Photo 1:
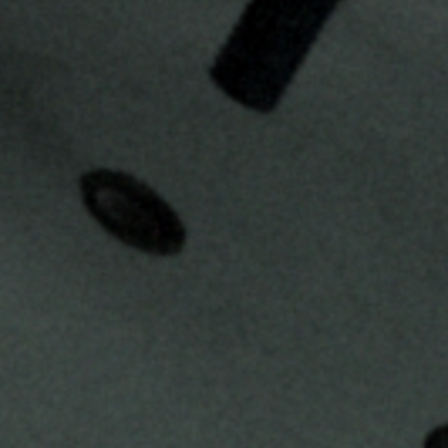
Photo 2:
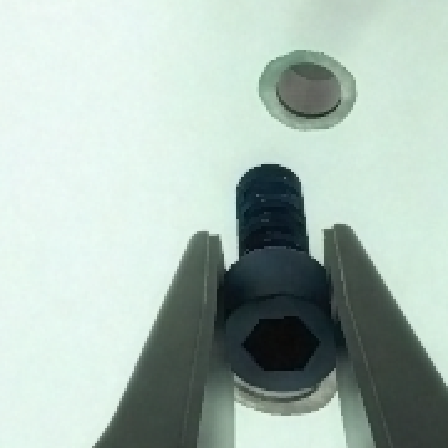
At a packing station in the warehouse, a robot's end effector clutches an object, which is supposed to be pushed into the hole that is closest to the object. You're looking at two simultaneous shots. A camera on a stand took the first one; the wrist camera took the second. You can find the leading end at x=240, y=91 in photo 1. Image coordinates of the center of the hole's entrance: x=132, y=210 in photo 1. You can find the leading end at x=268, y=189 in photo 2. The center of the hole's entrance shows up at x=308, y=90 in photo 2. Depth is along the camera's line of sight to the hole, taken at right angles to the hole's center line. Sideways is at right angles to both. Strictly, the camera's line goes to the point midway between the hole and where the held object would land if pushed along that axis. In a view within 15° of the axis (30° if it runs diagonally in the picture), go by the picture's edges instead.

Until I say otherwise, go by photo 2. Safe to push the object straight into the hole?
Not yet. Tilt the object's back end 9 deg to the left and 5 deg further from the camera, pivoting on its leading end. Move the object 2.5 mm to the right and 2.5 mm nearer to the camera. Then slide it straight in.
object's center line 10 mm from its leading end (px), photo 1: x=287, y=11
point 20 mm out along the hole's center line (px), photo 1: x=229, y=70
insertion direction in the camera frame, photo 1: [-0.48, 0.74, 0.47]
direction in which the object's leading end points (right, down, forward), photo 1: [-0.47, 0.83, 0.31]
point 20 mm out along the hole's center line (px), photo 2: x=292, y=178
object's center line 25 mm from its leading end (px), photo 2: x=279, y=323
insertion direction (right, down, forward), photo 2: [0.26, -0.42, 0.87]
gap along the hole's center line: 20.1 mm
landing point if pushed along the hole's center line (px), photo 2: x=287, y=101
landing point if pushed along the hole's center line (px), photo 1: x=141, y=232
